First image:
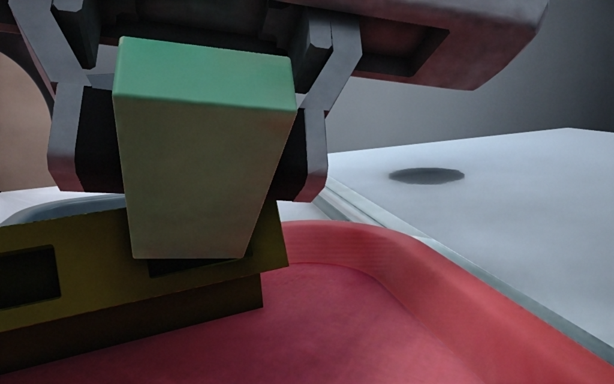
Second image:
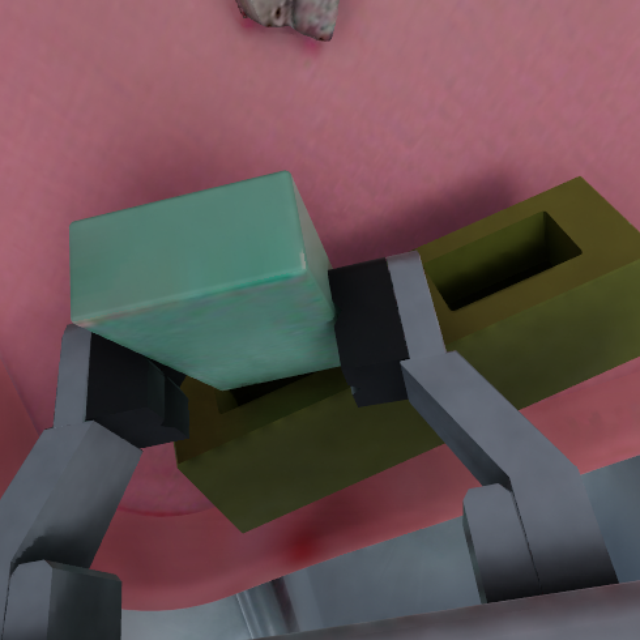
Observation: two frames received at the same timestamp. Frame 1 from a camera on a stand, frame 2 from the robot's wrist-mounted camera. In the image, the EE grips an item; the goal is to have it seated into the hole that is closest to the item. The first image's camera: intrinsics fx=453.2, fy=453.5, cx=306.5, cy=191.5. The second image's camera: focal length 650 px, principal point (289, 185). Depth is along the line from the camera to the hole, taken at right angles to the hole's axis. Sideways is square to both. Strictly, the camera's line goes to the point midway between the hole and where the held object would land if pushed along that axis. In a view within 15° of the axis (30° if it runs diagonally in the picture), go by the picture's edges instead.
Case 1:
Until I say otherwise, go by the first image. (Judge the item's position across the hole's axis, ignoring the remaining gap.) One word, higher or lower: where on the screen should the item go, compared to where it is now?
lower
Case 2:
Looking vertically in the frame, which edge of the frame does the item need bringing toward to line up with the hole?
The bottom edge
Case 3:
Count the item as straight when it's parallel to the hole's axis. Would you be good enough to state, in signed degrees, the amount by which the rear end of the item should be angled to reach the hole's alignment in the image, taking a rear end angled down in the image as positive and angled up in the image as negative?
+22°
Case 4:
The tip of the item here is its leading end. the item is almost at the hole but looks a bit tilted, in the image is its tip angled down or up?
its tip is angled down.
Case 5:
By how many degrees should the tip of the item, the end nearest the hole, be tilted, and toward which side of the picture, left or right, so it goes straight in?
4° to the left
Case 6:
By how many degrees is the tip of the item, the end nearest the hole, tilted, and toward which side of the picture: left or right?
4° to the right
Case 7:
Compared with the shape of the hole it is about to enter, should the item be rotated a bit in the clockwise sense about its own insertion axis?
No
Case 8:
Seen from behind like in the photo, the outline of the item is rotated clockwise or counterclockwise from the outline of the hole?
clockwise
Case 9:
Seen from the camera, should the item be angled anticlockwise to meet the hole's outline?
Yes
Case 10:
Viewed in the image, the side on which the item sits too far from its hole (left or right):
Left
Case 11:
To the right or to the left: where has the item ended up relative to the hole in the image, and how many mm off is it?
To the left, 3 mm
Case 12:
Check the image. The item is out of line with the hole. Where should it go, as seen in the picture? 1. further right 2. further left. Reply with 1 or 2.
1
